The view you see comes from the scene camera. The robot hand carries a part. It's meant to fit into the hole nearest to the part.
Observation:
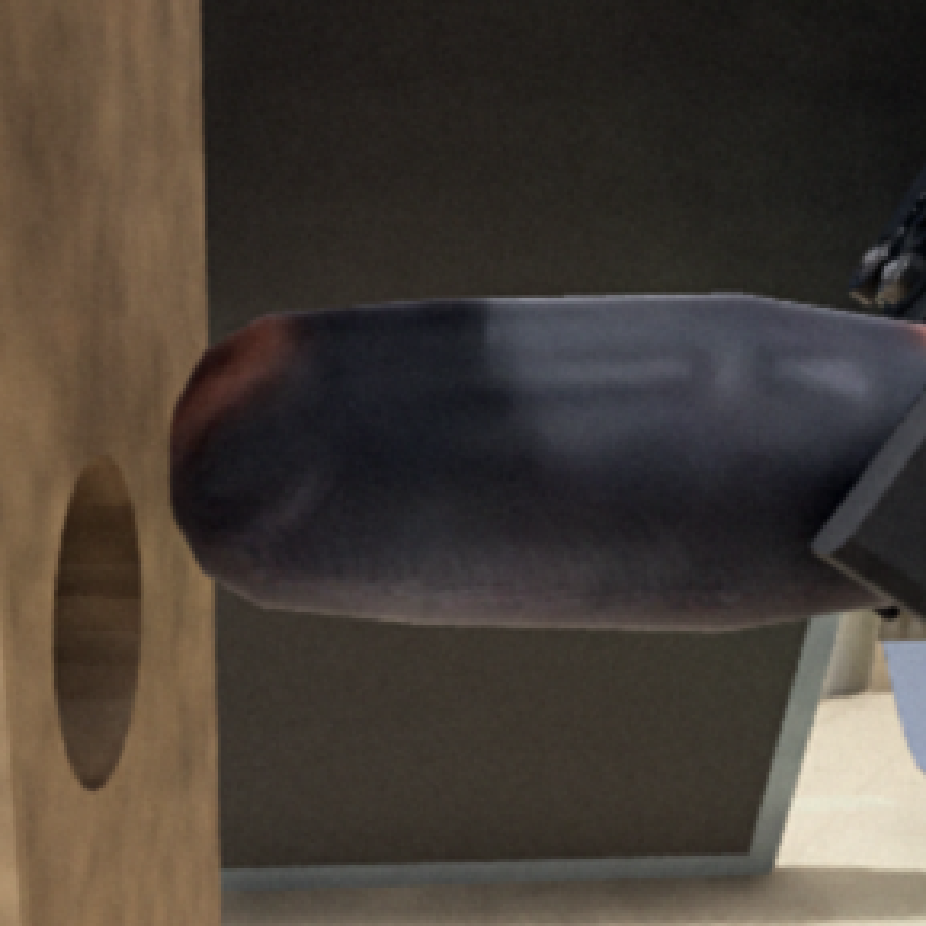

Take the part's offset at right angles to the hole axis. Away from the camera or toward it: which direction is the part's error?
Away from the camera.

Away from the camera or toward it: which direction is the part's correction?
Toward the camera.

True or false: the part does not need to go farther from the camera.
True

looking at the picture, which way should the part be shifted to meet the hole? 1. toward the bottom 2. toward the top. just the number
1

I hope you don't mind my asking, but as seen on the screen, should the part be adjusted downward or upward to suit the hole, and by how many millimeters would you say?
Downward, 14.2 mm

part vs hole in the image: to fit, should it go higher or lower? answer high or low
low

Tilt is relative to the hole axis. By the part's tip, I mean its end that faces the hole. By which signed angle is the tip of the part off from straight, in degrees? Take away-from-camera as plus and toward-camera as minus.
-7°

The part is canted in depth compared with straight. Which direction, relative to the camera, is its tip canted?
Toward the camera

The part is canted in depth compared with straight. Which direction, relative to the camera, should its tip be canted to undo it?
Away from the camera
